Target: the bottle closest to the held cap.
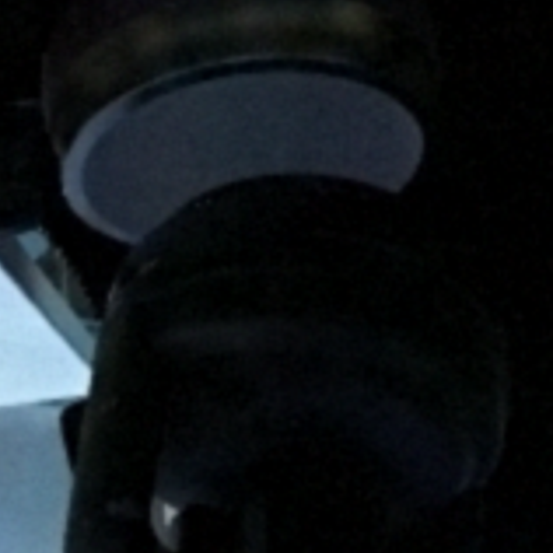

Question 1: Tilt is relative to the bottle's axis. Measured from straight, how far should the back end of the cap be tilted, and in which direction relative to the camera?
21°, away from the camera
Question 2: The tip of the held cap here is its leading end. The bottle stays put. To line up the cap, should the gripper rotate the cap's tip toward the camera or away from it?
Rotate the tip 21° toward the camera.
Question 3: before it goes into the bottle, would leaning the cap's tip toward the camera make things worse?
no
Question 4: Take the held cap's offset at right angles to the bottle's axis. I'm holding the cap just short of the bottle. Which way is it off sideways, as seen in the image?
Right.
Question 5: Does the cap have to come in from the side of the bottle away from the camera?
Yes
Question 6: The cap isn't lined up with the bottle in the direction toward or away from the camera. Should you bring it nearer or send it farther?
Nearer
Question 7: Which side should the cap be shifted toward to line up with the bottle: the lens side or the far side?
the lens side
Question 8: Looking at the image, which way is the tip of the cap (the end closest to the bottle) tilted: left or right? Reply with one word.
right
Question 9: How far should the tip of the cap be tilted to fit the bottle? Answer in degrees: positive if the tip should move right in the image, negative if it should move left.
-11°
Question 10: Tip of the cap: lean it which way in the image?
Left
